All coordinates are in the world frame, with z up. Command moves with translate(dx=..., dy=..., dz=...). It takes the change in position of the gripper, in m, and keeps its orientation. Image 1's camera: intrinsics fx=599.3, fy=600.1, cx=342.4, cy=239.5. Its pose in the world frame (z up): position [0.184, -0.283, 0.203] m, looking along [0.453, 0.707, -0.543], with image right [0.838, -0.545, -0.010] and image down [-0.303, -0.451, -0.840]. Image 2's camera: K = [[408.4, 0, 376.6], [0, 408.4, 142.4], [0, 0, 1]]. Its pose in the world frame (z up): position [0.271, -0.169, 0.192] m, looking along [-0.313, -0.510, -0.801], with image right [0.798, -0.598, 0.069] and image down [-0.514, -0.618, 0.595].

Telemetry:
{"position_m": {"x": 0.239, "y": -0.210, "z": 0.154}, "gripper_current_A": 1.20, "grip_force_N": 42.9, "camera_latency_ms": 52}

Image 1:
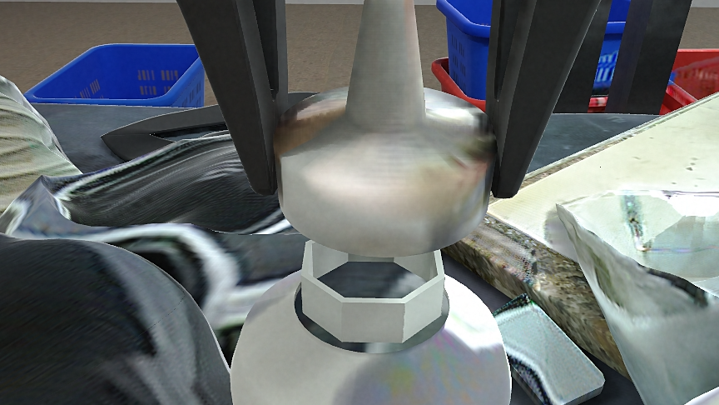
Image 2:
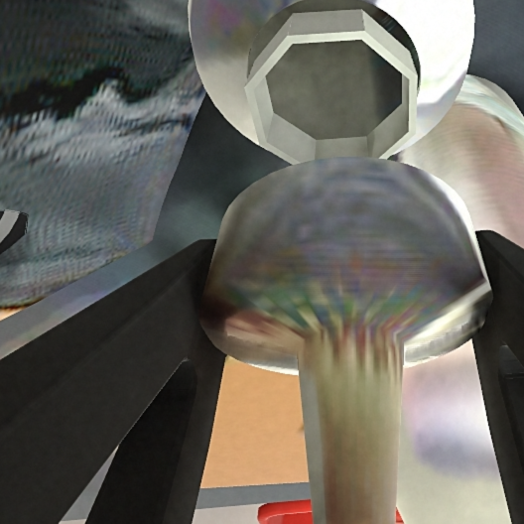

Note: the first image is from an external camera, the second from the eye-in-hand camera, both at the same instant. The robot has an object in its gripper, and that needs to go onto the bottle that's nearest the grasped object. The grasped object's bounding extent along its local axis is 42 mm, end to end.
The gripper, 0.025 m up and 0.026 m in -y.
translate(dx=0.000, dy=-0.026, dz=0.025)
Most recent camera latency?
52 ms
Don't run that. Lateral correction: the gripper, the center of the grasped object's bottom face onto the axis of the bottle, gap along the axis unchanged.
translate(dx=0.005, dy=0.009, dz=0.000)
